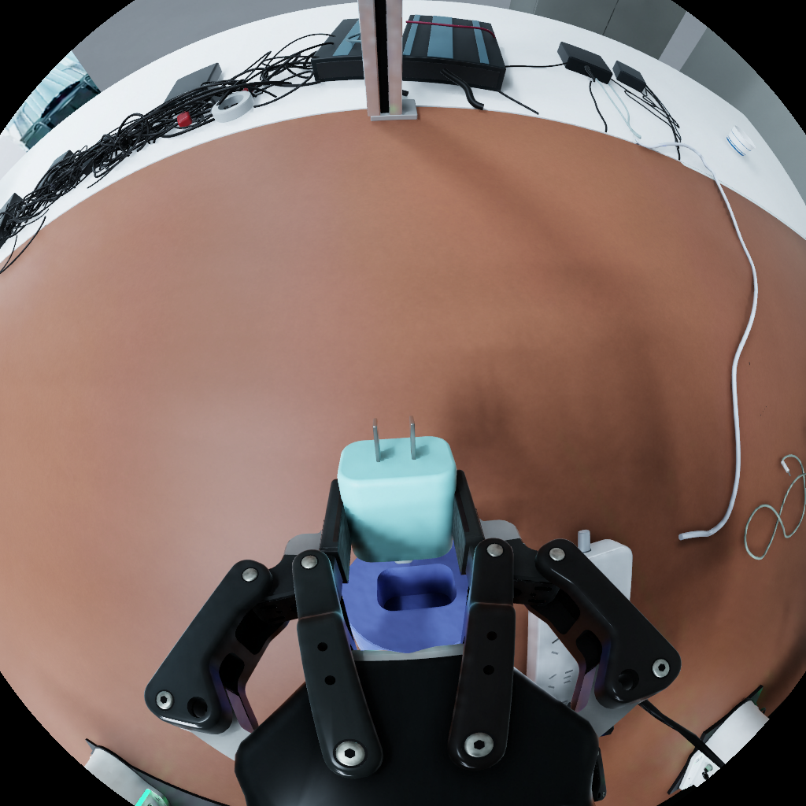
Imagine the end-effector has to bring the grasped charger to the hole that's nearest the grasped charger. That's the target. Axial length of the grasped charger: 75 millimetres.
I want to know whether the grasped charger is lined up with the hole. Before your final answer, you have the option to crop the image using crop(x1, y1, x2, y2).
crop(210, 360, 550, 700)
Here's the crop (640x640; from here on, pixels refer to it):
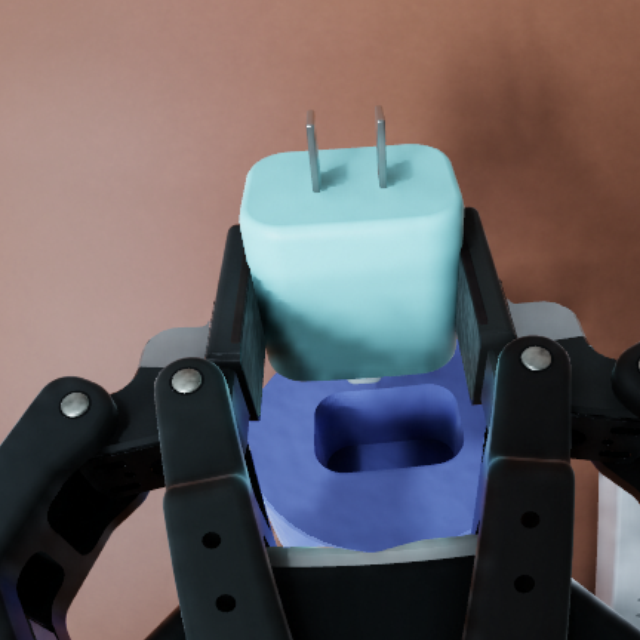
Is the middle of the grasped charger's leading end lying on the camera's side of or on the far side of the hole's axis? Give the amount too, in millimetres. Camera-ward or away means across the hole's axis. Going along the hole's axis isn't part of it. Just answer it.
Camera's side, 9.2 mm
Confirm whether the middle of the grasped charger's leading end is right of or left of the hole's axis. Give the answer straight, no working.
Left
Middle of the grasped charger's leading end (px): (364, 377)
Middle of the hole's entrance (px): (387, 427)
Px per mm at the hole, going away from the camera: 2.6
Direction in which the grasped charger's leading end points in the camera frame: [0.05, 0.91, 0.41]
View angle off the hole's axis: 34°
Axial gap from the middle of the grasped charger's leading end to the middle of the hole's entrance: 37.6 mm
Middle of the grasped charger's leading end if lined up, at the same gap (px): (380, 349)
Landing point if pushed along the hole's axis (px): (373, 453)
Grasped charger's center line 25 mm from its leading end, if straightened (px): (356, 309)
